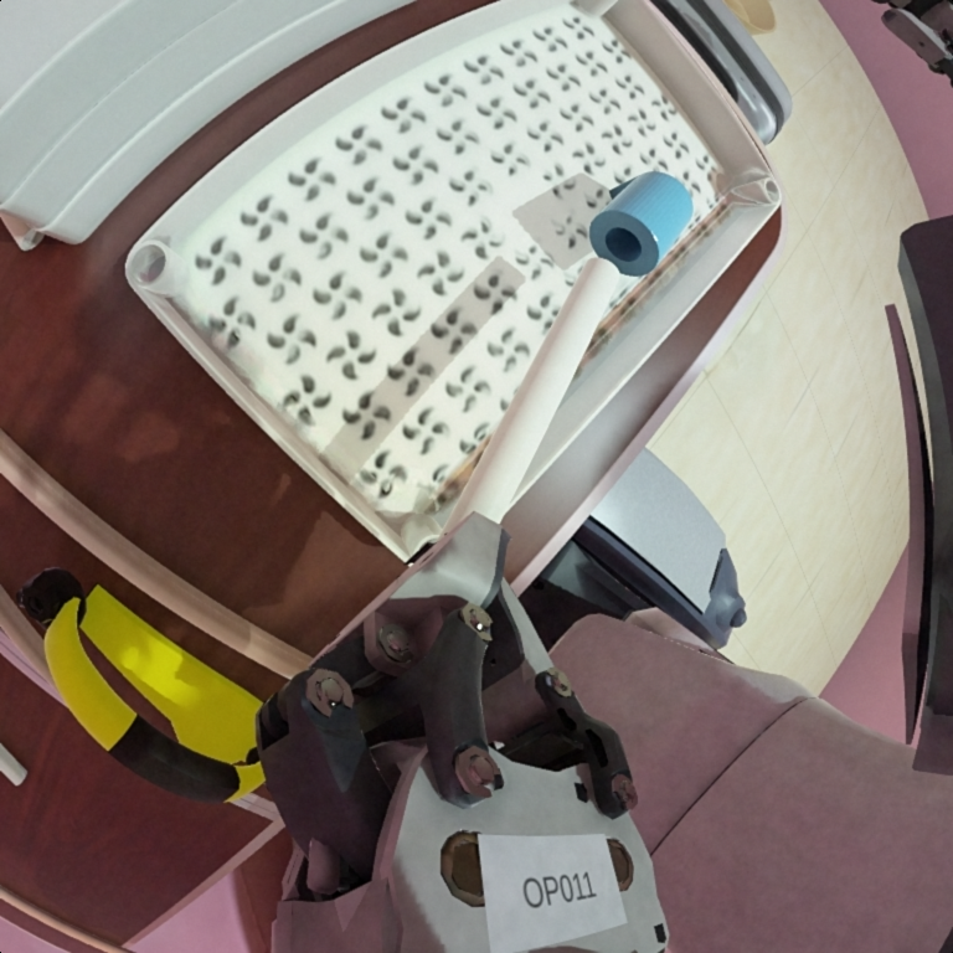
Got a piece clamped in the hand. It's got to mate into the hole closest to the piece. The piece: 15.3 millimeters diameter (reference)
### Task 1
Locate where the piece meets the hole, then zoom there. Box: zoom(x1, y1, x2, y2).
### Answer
zoom(480, 210, 670, 400)
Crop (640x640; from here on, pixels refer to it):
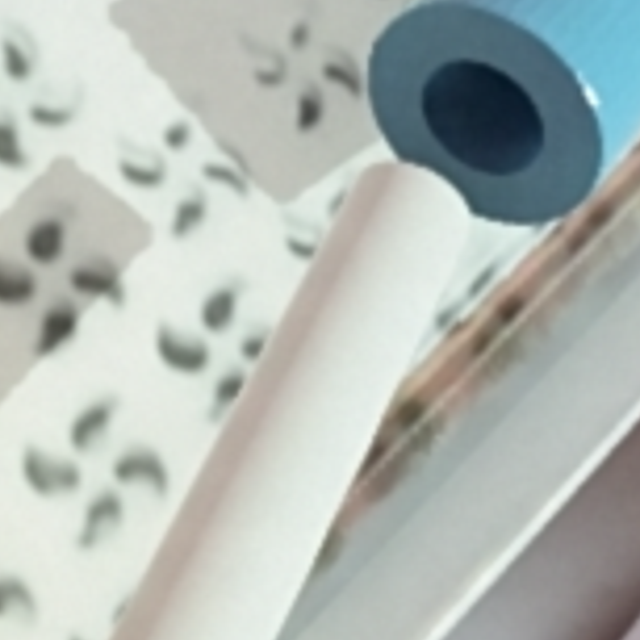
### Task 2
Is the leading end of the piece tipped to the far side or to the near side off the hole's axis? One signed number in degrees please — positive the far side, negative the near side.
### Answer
-3.2
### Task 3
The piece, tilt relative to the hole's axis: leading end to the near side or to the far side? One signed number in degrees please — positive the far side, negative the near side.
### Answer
-3.2
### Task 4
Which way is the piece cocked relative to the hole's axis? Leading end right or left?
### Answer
Left
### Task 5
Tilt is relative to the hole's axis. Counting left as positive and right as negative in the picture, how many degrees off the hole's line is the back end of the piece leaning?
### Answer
-10.2°
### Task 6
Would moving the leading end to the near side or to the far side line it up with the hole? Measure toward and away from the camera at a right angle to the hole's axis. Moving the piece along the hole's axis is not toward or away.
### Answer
Near side
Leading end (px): (411, 207)
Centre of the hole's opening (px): (481, 118)
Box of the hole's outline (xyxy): [421, 60, 544, 175]
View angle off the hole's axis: 40.6 degrees
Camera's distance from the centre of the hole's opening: 20.9 cm
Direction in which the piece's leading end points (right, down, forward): [0.46, -0.87, 0.20]
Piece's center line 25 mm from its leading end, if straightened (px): (312, 322)
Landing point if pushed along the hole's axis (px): (472, 136)
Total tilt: 10.7 degrees
